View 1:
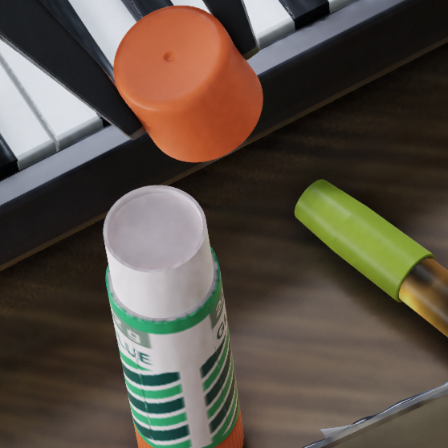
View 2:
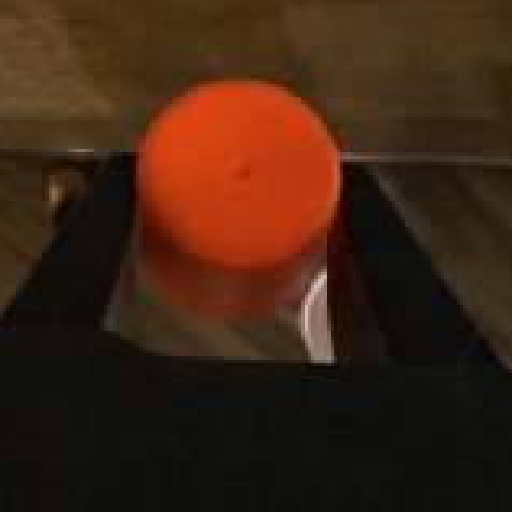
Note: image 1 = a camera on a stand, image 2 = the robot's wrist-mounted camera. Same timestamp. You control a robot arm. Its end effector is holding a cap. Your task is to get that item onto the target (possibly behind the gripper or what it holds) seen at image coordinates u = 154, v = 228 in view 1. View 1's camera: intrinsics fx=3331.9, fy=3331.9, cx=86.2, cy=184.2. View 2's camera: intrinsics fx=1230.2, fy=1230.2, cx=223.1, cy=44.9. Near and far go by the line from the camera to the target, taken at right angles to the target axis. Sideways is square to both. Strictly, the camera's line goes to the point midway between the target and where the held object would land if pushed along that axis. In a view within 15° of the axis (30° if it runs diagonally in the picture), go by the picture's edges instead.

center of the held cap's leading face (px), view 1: (205, 108)
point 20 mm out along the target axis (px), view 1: (146, 178)
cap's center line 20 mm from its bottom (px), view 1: (174, 63)
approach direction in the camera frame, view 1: [0.11, 0.55, 0.83]
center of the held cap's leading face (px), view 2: (230, 229)
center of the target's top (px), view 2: (369, 317)
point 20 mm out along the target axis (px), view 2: (353, 277)
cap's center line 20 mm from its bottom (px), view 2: (238, 178)
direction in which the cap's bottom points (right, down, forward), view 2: [-0.05, 0.46, 0.89]
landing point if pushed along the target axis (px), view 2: (277, 309)
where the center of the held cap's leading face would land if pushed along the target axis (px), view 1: (218, 203)
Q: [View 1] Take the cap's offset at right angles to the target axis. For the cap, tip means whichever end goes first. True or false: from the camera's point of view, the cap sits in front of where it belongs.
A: False
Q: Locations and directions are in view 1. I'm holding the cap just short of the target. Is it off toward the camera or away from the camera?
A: It's off away from the camera.
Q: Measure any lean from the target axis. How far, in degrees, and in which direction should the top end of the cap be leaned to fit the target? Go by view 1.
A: 15° to the right
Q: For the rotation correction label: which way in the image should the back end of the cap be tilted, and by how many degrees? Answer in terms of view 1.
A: Right, 15°
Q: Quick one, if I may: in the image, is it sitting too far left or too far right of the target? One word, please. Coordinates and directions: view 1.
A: right
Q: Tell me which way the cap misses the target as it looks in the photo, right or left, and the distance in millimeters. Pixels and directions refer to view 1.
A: Right, 14.8 millimeters
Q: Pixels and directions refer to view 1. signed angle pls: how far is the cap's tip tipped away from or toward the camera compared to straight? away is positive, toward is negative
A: +4°
